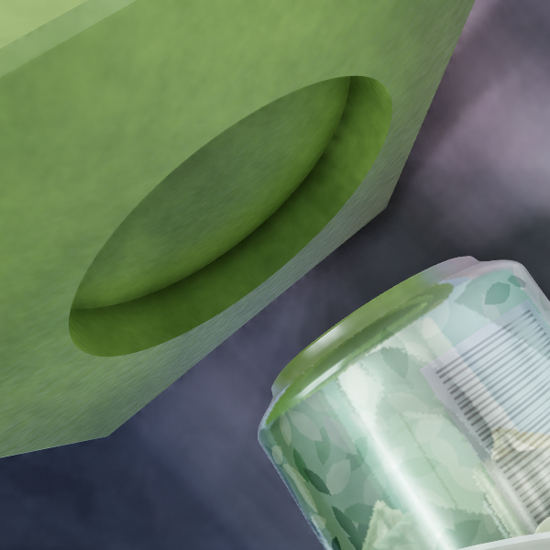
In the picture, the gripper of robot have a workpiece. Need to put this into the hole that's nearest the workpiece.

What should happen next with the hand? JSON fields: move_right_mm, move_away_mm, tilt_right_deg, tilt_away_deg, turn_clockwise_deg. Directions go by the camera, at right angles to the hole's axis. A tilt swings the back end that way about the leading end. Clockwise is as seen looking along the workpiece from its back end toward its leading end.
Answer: {"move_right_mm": -5.1, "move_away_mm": -15.9, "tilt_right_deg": 9, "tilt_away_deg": 8, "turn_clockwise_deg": 0}

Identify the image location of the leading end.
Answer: (375,325)

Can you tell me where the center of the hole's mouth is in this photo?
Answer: (256,232)

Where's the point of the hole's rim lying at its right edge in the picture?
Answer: (392,113)

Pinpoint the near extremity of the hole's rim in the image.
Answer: (181,163)

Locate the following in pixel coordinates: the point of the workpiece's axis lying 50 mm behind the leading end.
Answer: (507,524)

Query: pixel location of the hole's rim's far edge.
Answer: (288,261)

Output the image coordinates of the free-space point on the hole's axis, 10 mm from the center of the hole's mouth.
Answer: (293,273)

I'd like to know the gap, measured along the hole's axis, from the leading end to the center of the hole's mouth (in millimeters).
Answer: 26.8 mm

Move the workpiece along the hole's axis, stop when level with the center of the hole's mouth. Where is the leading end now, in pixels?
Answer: (291,233)

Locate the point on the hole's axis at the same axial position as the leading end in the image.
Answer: (355,341)

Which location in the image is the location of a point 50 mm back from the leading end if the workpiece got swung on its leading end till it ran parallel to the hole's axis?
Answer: (526,491)
